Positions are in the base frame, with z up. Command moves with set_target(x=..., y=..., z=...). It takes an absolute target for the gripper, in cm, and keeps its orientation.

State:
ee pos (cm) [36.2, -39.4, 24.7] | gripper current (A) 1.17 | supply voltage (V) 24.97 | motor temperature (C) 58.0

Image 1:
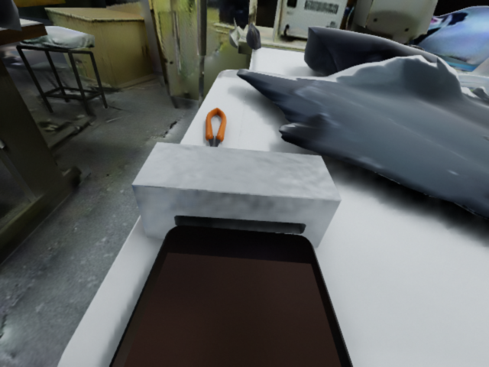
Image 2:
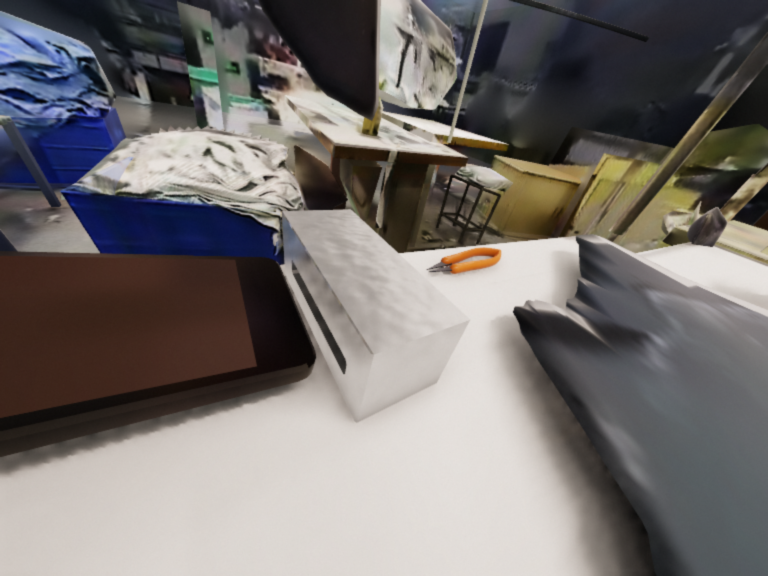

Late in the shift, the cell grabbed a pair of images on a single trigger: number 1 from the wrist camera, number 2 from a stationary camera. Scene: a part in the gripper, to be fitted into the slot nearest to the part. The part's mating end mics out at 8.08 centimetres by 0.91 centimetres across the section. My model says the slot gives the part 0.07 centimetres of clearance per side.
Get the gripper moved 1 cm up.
set_target(x=36.2, y=-39.4, z=25.7)
